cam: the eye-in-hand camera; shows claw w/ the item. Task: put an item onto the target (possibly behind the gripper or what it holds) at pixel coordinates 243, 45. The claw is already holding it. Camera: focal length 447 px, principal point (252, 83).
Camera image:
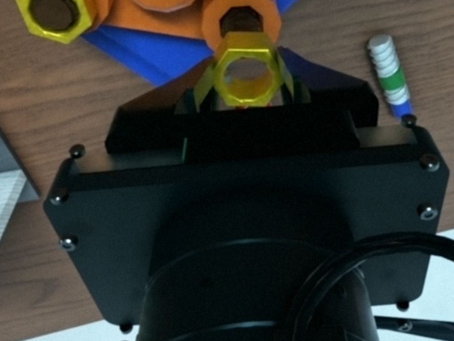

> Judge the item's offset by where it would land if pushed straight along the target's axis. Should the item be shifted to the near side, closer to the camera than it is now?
No

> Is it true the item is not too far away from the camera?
Yes

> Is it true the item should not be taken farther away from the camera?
No

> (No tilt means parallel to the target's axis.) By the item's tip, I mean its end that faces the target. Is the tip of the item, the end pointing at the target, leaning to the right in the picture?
Yes

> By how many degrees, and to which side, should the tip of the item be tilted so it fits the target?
4° to the left

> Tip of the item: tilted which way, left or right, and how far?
4° to the right
